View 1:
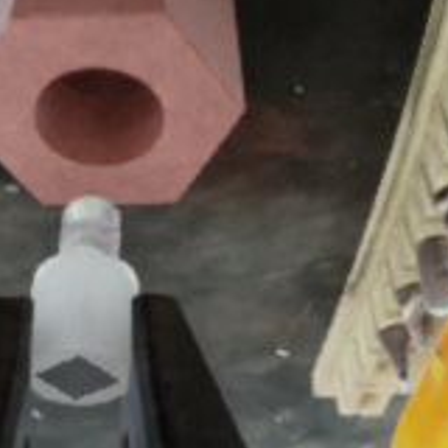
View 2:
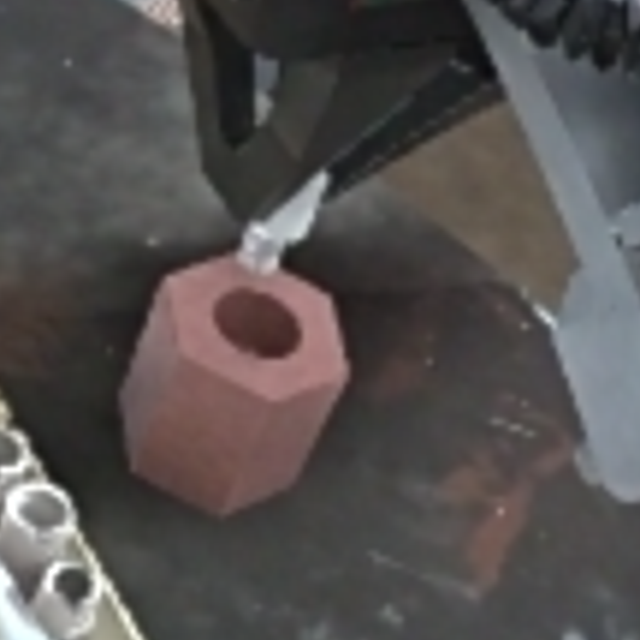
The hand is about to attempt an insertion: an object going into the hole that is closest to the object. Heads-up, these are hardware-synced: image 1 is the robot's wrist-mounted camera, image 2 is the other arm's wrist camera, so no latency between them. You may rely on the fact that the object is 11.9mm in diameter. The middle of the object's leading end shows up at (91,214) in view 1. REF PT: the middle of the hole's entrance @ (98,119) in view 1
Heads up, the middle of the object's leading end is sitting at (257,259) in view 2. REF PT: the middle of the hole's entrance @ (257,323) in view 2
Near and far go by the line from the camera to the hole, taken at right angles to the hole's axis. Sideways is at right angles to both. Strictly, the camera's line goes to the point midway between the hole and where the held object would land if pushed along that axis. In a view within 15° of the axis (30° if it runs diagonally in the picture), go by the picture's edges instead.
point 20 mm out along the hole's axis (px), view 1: (85,232)
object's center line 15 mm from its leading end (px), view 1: (83,307)
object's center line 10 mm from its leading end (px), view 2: (272,222)
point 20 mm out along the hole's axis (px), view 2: (289,251)
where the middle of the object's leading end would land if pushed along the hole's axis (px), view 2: (239,300)
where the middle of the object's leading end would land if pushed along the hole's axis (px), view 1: (98,152)

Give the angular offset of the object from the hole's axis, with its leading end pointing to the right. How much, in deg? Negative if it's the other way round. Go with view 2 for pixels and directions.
0

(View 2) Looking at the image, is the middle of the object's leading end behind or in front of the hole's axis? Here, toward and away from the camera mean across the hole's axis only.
behind

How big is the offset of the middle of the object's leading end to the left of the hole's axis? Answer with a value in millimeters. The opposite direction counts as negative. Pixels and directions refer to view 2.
4.6

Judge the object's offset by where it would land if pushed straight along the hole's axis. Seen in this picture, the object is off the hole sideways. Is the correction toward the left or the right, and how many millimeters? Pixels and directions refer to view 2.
Toward the right, 4.6 mm

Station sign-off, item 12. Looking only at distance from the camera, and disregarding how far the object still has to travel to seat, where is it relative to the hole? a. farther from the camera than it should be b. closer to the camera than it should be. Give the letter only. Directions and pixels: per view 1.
a

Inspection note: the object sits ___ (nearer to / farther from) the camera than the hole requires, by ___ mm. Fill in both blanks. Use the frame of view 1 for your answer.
Farther from, 6.0 mm
